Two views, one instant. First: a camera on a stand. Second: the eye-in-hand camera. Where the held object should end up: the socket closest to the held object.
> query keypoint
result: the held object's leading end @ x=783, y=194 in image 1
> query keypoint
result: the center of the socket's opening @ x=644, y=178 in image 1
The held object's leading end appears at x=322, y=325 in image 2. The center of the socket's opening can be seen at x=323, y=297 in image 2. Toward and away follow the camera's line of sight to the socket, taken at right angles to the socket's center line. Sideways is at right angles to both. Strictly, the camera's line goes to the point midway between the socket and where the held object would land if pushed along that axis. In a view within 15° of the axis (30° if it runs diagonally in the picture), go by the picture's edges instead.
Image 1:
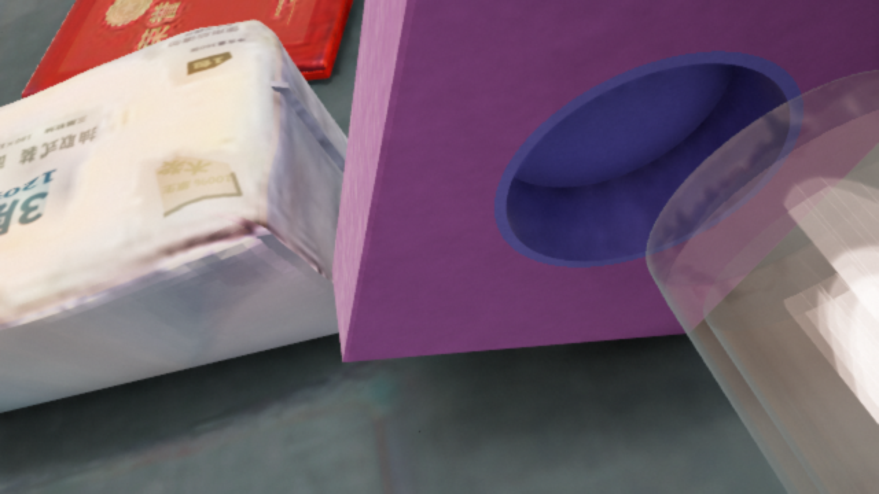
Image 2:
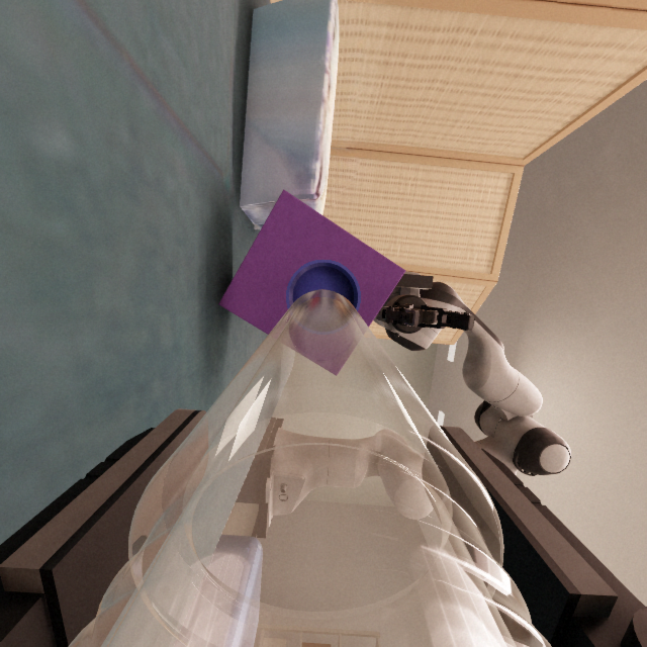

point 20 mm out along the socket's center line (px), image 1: x=677, y=245
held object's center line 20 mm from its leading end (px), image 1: x=843, y=263
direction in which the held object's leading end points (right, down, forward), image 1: [-0.31, -0.75, 0.58]
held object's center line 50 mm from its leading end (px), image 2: x=321, y=343
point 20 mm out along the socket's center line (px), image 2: x=323, y=298
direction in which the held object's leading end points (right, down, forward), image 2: [0.00, -0.26, 0.97]
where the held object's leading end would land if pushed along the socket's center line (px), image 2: x=322, y=322
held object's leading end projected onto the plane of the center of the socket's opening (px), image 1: x=750, y=142

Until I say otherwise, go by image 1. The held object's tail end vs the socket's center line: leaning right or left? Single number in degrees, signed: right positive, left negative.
+7.2
